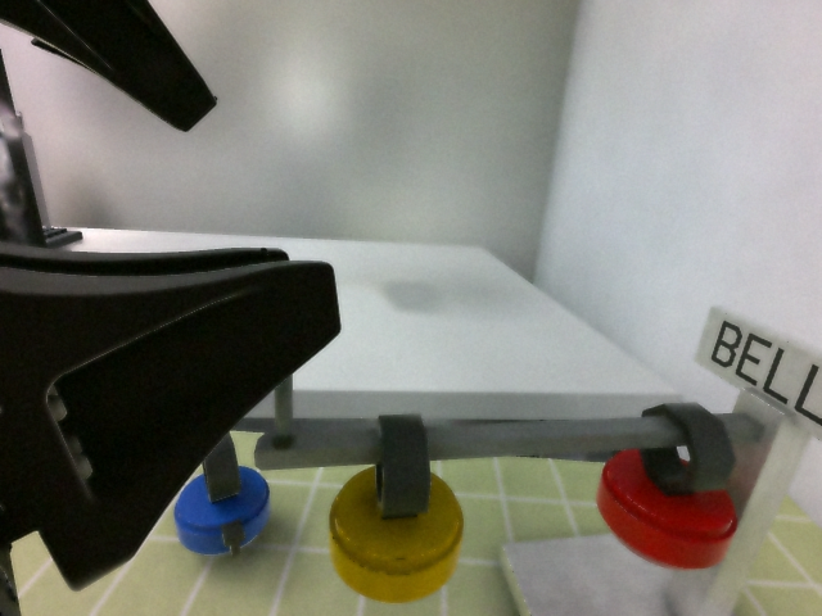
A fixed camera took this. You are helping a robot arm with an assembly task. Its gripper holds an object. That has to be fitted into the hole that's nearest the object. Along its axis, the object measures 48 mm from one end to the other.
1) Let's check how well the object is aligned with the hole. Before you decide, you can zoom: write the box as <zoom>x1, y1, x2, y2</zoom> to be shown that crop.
<zoom>210, 350, 340, 480</zoom>
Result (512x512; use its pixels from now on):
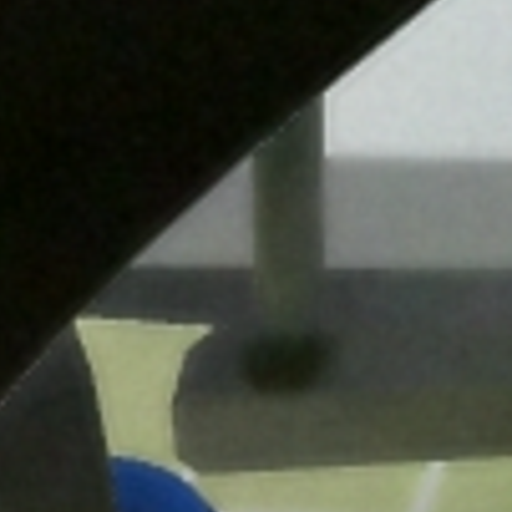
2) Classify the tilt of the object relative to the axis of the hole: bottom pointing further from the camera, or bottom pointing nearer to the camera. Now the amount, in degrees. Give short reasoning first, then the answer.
Bottom at [291, 335]
10 mm back along its center line: [289, 219]
If it were straight, that would be at [285, 225]
The difference has a component of 5.9 px further from the camera
At about 7.35 px/mm, that's 5.9 / 7.35 = 0.8 mm
Its upper end leans asin(0.8 / 10) = 5° that way, so its bottom points nearer to the camera
Answer: 5° nearer
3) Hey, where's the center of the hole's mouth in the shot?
[283, 360]
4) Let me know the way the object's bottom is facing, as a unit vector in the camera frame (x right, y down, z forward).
[-0.06, 0.96, 0.27]
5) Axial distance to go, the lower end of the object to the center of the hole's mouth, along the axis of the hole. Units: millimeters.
2.0 mm
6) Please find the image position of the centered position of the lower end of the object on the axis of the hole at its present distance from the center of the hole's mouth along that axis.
[282, 338]
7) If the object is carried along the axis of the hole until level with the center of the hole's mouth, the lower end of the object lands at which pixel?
[292, 357]
